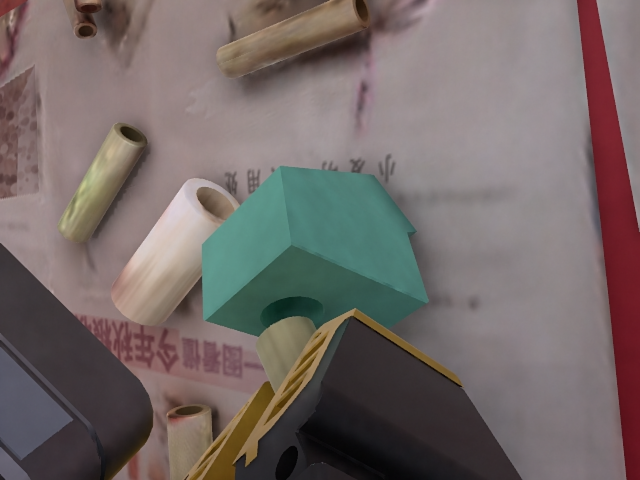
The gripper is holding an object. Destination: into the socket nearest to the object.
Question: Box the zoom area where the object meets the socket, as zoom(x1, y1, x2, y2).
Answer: zoom(200, 260, 350, 410)
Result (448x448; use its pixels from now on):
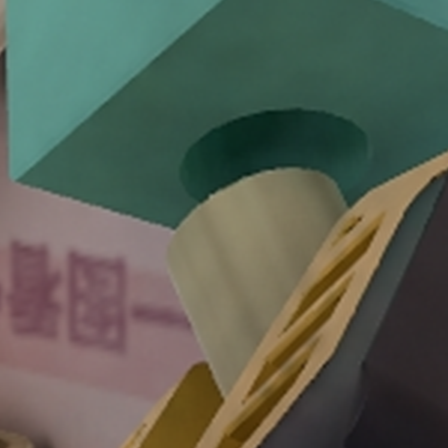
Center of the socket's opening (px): (276, 164)
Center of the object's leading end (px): (252, 226)
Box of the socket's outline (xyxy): [180, 109, 371, 216]
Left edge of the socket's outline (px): (179, 178)
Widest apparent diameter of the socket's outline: 193 px
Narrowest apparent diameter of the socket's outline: 104 px
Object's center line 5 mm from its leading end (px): (271, 265)
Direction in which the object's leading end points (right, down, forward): [-0.41, -0.68, 0.60]
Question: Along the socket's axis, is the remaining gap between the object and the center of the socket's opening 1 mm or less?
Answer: No
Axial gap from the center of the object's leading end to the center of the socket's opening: 6 mm
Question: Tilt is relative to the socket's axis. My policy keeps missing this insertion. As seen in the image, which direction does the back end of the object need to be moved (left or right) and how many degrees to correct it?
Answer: Left, 15.9 degrees
